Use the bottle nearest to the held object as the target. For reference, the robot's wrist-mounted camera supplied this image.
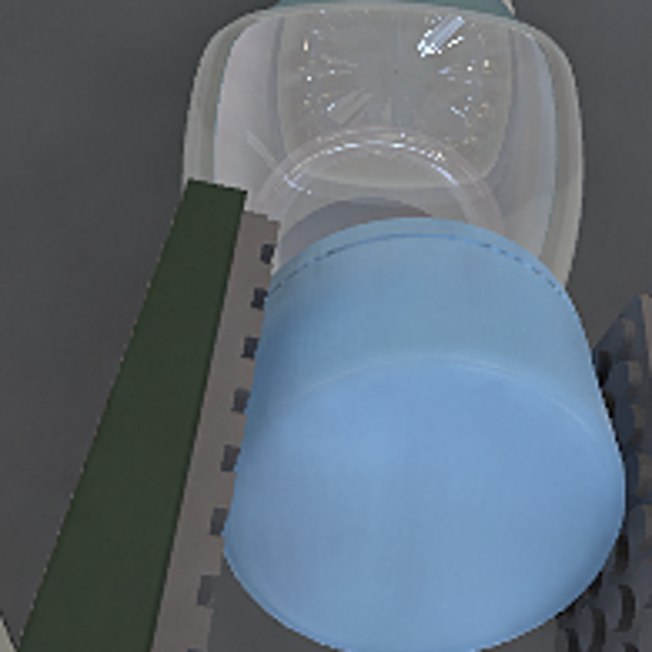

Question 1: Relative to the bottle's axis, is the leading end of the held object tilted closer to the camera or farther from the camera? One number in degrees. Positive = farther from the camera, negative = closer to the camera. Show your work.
If it were straight, the held object would be seen about 25° from end-on
It's seen about 38° from end-on
Its tail end leans 38 - 25 = 13° farther from the camera, so its leading end points closer to the camera
So: -13
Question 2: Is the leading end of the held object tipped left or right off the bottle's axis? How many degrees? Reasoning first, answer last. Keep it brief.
Leading end at (410, 365)
10 mm back along its center line: (416, 442)
If it were straight, that would be at (409, 419)
The difference has a component of 8.5 px right
At about 12.28 px/mm, that's 8.5 / 12.28 = 0.7 mm
Its tail end leans asin(0.7 / 10) = 4° that way, so its leading end points left
So: 4° left
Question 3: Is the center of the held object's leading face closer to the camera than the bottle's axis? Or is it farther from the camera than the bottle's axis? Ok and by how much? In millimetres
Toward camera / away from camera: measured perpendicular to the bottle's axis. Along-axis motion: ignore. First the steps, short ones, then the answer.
Leading end at (410, 365), bottle at (375, 254)
Gap along the axis ≈ 38.0 mm
Pushed straight on, it lands at (411, 233)
Its miss has a component of 23.0 px closer to the camera
Scale that way ≈ 7.5 px/mm
Offset = 23.0 / 7.5 = 3.1 mm
So: 3.1 mm closer
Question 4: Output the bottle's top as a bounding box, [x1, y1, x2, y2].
[246, 128, 504, 374]
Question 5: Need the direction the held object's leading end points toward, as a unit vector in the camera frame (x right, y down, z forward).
[-0.05, -0.43, 0.90]
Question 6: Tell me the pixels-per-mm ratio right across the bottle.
7.9
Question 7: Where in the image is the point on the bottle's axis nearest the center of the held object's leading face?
(360, 393)
